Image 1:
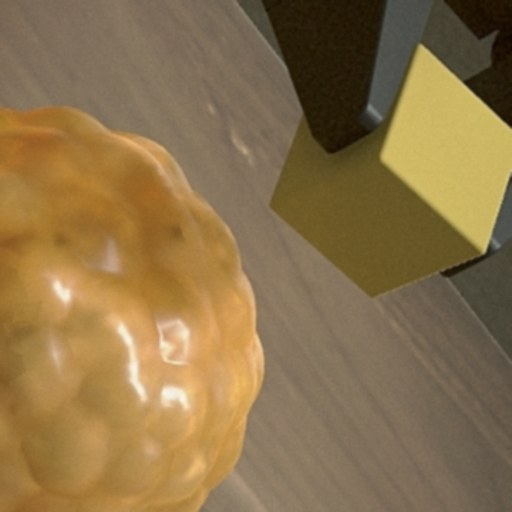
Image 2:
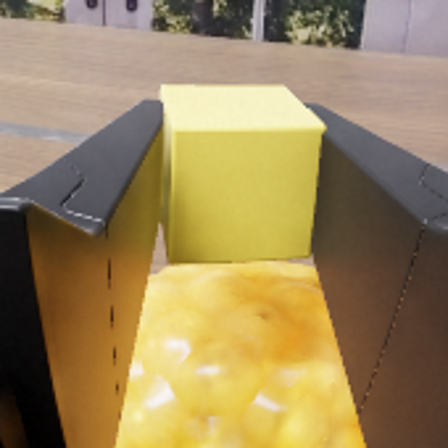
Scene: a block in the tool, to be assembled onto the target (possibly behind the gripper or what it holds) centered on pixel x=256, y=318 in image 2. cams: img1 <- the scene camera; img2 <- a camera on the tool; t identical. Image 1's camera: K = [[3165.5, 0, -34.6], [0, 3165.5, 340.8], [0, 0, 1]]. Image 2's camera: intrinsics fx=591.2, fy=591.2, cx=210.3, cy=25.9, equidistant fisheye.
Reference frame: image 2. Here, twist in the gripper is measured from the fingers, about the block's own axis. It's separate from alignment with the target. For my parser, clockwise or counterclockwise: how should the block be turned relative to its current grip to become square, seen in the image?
clockwise
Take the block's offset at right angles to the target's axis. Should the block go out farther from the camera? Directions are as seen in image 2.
Yes
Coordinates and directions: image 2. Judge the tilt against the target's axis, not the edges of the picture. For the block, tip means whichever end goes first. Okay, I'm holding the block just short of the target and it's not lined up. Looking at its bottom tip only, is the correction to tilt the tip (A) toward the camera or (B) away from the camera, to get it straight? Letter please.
B
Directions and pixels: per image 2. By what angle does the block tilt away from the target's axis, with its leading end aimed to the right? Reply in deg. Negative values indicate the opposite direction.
1
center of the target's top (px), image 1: (185, 236)
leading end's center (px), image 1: (340, 196)
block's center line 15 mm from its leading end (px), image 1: (408, 167)
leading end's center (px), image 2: (228, 229)
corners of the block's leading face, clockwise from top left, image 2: (157, 201), (275, 198), (311, 259), (167, 267)
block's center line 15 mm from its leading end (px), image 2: (233, 155)
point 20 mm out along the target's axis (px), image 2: (266, 247)
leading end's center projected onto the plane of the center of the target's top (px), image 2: (219, 326)
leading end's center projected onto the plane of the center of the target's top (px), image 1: (221, 259)
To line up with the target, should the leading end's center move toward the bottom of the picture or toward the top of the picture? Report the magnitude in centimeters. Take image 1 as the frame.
0.62 cm up
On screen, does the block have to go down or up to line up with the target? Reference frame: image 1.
Up
